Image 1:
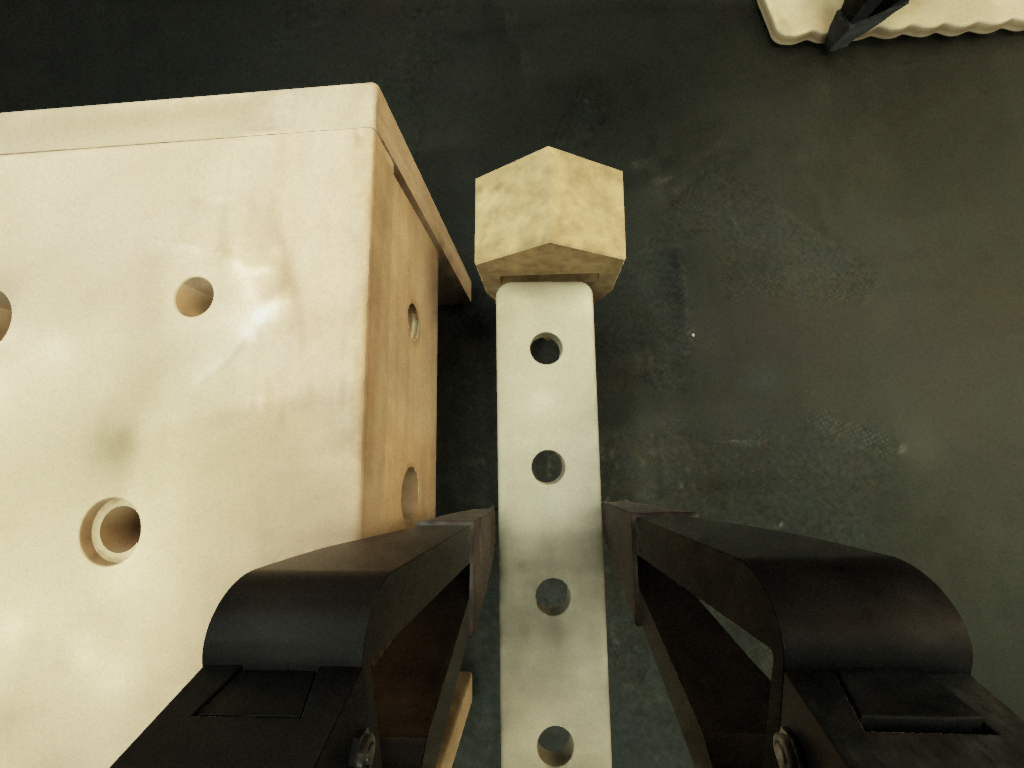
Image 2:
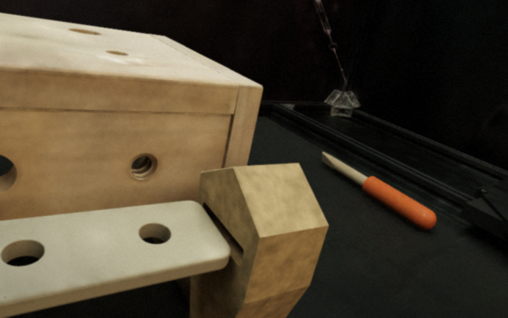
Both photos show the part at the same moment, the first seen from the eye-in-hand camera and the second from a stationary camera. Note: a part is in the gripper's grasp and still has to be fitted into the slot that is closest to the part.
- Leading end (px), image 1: (544, 283)
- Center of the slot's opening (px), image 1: (549, 278)
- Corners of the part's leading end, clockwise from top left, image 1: (501, 280), (588, 279), (584, 287), (501, 287)
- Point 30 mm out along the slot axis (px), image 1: (550, 371)
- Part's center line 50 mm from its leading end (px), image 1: (548, 441)
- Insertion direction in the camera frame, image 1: [0.00, -0.99, 0.14]
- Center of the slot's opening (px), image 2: (220, 232)
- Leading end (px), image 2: (214, 231)
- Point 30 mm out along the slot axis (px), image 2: (133, 245)
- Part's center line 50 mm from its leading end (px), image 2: (54, 257)
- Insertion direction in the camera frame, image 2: [0.84, -0.04, 0.54]
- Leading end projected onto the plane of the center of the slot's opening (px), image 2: (218, 230)
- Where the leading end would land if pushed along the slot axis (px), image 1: (544, 279)
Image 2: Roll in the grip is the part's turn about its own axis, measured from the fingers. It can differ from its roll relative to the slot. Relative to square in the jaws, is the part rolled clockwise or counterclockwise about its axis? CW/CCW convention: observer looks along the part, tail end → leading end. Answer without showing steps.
Clockwise
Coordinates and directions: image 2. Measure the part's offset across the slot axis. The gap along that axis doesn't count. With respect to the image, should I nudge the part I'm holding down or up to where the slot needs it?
down
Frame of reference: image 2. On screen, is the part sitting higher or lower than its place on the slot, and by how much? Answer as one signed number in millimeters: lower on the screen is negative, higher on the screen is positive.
+0.6 mm
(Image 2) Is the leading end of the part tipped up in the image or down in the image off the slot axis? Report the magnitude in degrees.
0°
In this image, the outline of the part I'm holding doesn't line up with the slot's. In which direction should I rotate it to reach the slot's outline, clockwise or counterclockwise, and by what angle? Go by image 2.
Counterclockwise, 6°.
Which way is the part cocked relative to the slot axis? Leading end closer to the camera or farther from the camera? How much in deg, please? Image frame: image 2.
Farther, 1°
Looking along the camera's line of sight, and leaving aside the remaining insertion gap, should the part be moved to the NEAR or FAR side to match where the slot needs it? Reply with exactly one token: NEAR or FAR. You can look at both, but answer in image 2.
NEAR
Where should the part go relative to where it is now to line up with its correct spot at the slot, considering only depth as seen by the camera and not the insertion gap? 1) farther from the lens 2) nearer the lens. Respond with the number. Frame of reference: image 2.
2
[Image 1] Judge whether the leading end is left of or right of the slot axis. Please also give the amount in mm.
Left, 1.6 mm
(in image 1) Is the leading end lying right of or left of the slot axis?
Left
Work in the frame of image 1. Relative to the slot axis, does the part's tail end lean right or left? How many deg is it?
Right, 1°
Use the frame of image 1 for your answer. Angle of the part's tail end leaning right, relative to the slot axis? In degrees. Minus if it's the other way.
+1
